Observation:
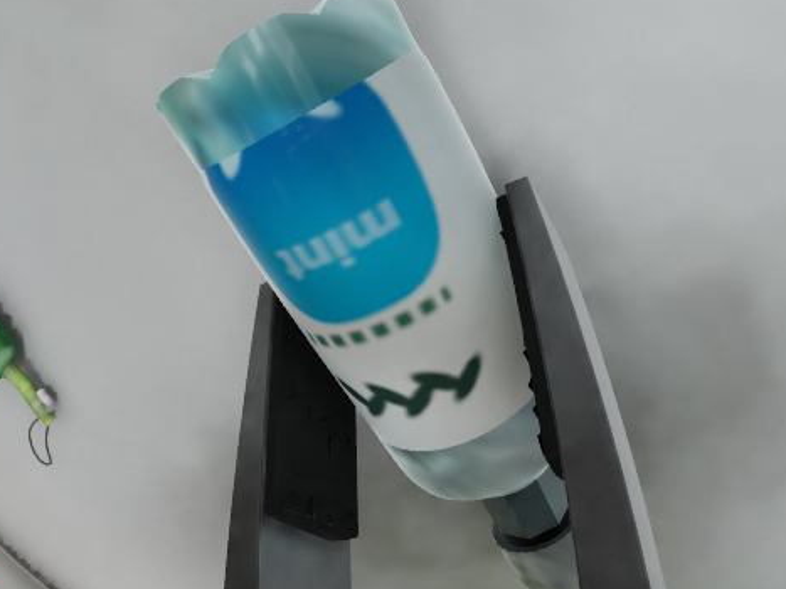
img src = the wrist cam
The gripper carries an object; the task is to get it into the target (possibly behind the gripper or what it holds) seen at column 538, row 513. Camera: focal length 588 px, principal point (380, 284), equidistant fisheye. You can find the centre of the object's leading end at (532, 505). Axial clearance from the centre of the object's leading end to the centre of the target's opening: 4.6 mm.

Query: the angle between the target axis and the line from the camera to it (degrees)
49°
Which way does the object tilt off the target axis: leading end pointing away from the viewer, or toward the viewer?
Away
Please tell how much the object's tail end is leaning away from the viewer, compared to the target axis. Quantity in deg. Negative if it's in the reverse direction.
-8
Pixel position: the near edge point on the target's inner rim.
(552, 539)
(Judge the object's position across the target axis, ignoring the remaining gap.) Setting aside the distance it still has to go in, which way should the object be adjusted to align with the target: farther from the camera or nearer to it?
Farther
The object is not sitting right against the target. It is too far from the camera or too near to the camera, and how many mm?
Too near to the camera, by 1.5 mm.
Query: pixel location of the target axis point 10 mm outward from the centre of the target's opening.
(522, 486)
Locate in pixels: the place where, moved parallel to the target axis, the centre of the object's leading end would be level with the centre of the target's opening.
(539, 517)
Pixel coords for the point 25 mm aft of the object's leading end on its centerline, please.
(494, 437)
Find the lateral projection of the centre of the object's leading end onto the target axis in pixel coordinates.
(531, 501)
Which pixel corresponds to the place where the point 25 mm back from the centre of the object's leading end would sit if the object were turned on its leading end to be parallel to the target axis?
(488, 429)
